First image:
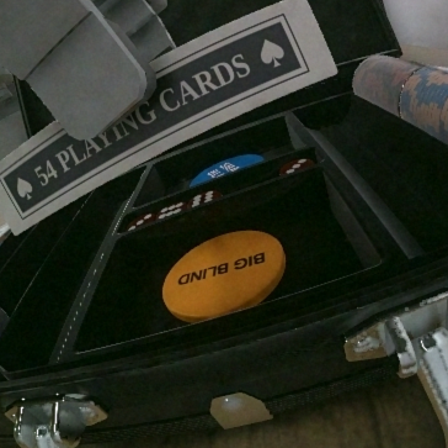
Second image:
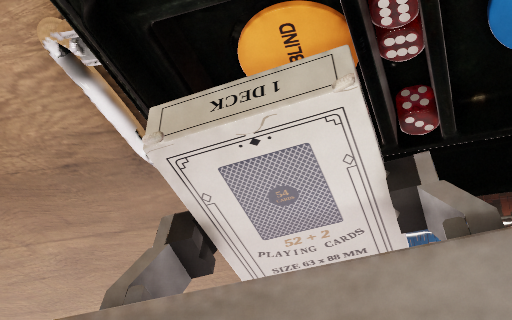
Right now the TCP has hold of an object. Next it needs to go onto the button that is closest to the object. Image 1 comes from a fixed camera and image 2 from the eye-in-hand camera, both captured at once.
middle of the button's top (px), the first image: (220,268)
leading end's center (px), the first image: (174,137)
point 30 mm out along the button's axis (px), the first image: (187,199)
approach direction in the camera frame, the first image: [0.33, 0.80, 0.49]
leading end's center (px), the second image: (290,171)
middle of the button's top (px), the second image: (298,56)
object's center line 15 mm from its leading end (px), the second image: (293,204)
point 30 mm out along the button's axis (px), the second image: (296,112)
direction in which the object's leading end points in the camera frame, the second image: [-0.02, -0.72, 0.69]
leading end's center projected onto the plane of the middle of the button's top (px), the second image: (293,68)
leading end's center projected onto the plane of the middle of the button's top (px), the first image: (234,269)
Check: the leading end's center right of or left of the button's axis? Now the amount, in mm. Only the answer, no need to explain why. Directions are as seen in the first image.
right, 4.5 mm
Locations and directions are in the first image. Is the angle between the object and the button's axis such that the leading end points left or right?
right
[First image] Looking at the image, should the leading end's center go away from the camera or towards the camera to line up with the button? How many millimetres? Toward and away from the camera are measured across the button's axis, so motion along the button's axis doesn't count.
away, 4.7 mm
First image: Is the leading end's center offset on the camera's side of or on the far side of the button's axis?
camera's side
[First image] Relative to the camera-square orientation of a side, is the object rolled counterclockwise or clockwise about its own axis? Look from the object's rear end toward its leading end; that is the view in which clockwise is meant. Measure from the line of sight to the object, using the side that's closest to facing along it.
clockwise
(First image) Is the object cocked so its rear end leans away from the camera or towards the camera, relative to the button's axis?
away
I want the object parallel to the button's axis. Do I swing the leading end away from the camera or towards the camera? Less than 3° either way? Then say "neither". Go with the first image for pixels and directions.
away
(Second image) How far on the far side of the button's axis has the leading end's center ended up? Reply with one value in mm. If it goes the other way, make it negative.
6.3
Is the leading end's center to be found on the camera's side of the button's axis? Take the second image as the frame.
no
